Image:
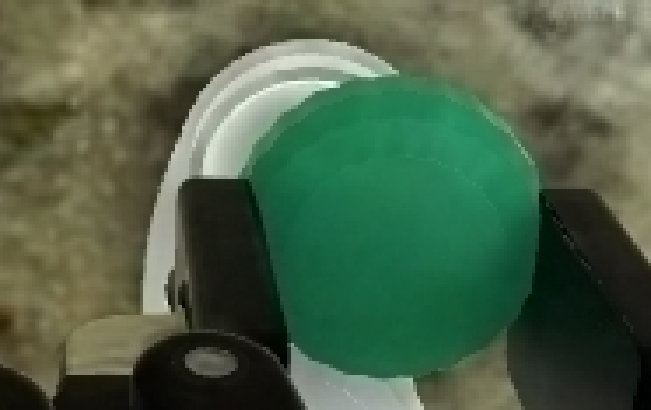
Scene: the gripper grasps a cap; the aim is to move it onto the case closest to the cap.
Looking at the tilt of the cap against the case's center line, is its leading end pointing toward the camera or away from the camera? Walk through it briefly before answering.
Leading end at (383, 217)
10 mm back along its center line: (393, 256)
If it were straight, that would be at (390, 246)
The difference has a component of 10.9 px away from the camera
At about 9.59 px/mm, that's 10.9 / 9.59 = 1.1 mm
Its back end leans asin(1.1 / 10) = 6° that way, so its leading end points toward the camera
Answer: toward
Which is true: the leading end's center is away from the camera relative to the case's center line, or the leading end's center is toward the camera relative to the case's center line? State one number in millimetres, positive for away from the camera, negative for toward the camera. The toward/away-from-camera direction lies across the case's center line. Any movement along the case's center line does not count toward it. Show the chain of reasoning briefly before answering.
Leading end at (383, 217), case at (308, 184)
Gap along the axis ≈ 10.2 mm
Pushed straight on, it lands at (376, 191)
Its miss has a component of 17.9 px away from the camera
Scale that way ≈ 8.64 px/mm
Offset = 17.9 / 8.64 = 2.1 mm
Answer: 2.1
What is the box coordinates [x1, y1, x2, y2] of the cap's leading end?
[230, 72, 538, 353]
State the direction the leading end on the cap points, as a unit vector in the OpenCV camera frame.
[0.10, -0.36, 0.93]
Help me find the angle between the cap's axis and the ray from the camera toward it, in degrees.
24 degrees
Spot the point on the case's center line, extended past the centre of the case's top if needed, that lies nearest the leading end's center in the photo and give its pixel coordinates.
(311, 210)
